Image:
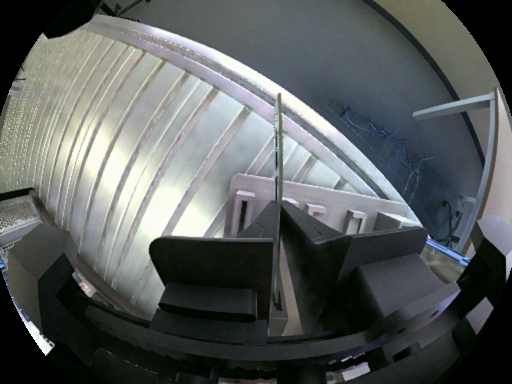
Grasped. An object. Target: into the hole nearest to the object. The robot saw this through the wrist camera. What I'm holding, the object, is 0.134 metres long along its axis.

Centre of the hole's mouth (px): (276, 296)
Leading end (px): (275, 289)
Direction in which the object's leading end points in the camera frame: [0.02, 0.98, 0.22]
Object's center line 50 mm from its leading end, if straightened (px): (289, 231)
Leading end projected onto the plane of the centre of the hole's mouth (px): (273, 296)
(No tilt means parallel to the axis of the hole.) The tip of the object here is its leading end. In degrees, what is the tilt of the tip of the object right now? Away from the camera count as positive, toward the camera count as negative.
+7°
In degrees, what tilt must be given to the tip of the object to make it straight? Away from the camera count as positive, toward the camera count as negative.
-7°
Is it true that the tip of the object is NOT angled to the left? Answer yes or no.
yes
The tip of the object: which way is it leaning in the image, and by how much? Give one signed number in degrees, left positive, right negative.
-9°
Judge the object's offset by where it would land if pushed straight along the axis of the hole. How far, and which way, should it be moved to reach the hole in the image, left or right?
2.8 mm right
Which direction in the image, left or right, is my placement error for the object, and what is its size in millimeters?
Left, 2.8 mm
